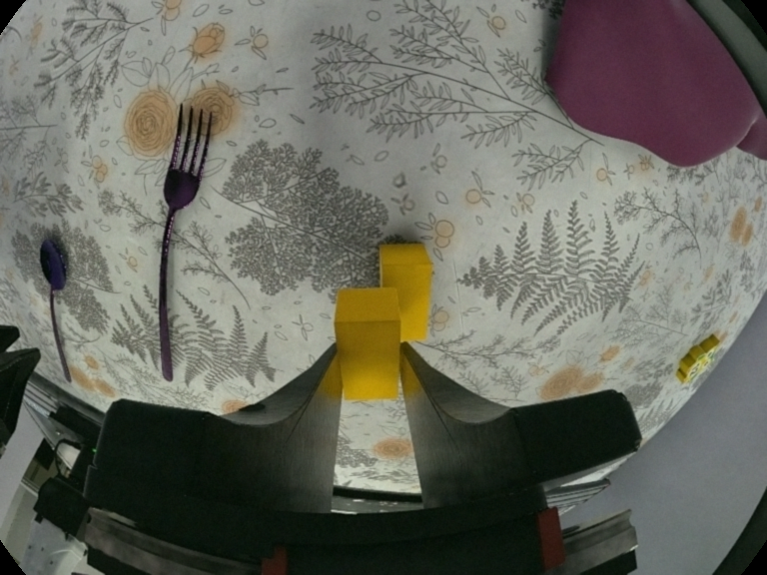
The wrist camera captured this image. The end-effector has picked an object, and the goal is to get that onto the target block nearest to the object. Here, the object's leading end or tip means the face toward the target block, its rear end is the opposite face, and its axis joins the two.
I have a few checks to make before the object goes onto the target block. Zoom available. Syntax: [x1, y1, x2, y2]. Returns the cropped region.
[220, 200, 450, 430]
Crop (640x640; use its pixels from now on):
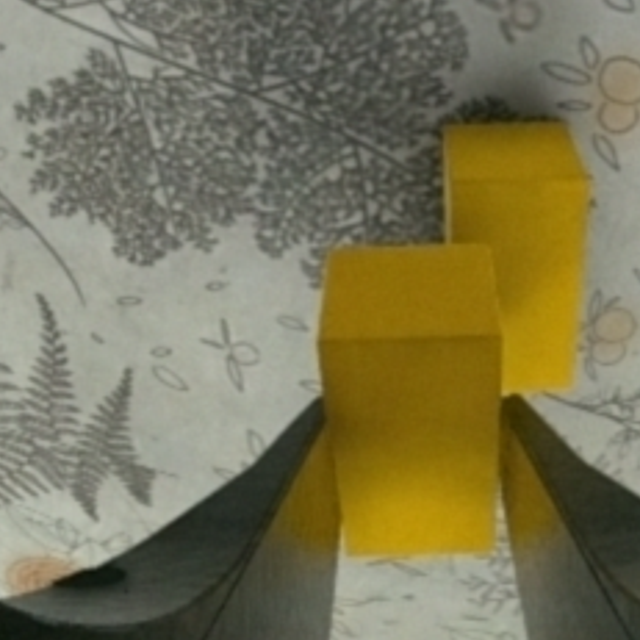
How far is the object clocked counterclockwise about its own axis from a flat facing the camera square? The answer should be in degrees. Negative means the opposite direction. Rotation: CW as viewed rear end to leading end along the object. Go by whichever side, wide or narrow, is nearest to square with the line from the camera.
1.2
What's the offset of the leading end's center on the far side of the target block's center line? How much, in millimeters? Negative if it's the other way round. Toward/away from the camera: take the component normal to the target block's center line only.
3
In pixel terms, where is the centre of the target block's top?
(517,295)
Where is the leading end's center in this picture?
(413,362)
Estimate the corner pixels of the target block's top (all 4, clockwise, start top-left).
(448,179), (592,175), (574,392), (451,398)
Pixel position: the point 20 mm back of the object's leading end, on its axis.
(415,442)
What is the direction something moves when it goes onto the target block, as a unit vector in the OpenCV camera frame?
[-0.05, -0.52, 0.86]
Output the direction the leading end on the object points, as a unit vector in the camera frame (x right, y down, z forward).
[-0.05, -0.53, 0.84]
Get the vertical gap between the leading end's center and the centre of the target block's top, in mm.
13 mm
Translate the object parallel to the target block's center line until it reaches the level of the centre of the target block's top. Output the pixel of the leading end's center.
(412,318)
